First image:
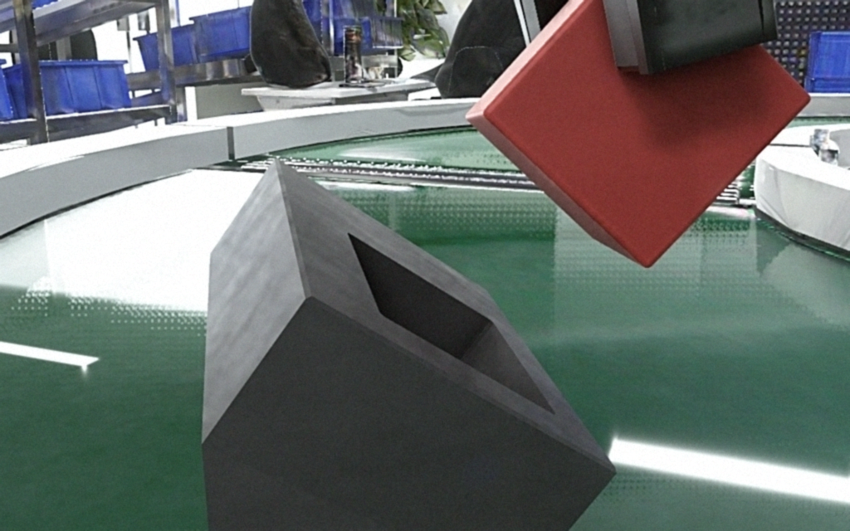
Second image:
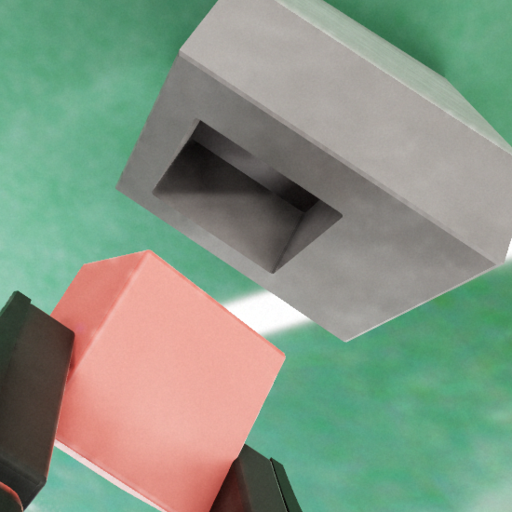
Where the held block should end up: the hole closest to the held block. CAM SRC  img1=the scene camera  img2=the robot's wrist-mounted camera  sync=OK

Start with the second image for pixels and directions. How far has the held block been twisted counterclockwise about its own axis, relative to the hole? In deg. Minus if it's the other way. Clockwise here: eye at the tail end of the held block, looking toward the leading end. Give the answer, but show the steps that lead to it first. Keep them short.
Across its leading end, its midline runs from (112, 255) to (239, 351)
Matched to the hole, that would run from (106, 259) to (250, 350)
So it's rolled about 17° clockwise
So: -17

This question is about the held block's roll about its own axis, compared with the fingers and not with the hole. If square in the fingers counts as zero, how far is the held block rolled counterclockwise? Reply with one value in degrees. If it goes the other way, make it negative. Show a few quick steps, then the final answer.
Across its leading end, its midline runs from (112, 255) to (239, 351)
Square in the fingers, that would run from (109, 256) to (244, 351)
So it's rolled about 7° clockwise
So: -7

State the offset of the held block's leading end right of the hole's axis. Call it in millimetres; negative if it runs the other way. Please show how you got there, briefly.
Leading end at (178, 305), hole at (237, 203)
Gap along the axis ≈ 29.1 mm
Pushed straight in, it lands at (238, 204)
Its miss has a component of 1.5 px right
Scale that way ≈ 4.39 px/mm
Offset = 1.5 / 4.39 = 0.3 mm
So: 0.3

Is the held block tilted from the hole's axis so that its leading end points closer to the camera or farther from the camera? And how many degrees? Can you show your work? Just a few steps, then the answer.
If it were straight, the held block would be seen about 67° from end-on
It's seen about 74° from end-on
Its tail end leans 74 - 67 = 7° farther from the camera, so its leading end points closer to the camera
So: Closer, 7 degrees
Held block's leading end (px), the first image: (546, 186)
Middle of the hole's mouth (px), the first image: (445, 318)
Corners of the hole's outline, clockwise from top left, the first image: (346, 231), (492, 321), (558, 417), (380, 314)
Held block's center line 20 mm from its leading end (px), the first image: (627, 98)
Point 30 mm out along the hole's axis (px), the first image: (549, 181)
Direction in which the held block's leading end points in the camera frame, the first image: [-0.67, 0.73, 0.10]
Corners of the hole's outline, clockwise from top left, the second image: (195, 116), (344, 215), (272, 274), (150, 193)
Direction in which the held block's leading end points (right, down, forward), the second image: [0.49, -0.78, 0.39]
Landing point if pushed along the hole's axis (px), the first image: (446, 318)

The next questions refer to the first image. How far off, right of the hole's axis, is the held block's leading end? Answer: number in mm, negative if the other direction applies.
0.1

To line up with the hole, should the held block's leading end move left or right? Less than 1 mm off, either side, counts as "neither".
neither

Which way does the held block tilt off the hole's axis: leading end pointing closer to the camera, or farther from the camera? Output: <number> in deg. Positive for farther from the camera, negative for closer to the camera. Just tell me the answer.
-5

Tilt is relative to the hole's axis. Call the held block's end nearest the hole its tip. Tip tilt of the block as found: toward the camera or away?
As found, the tip is tilted 5° toward the camera.

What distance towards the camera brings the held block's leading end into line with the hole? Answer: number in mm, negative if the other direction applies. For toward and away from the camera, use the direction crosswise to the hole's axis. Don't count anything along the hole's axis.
0.4

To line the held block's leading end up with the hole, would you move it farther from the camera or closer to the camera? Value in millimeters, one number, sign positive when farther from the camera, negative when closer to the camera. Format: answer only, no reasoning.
-0.4
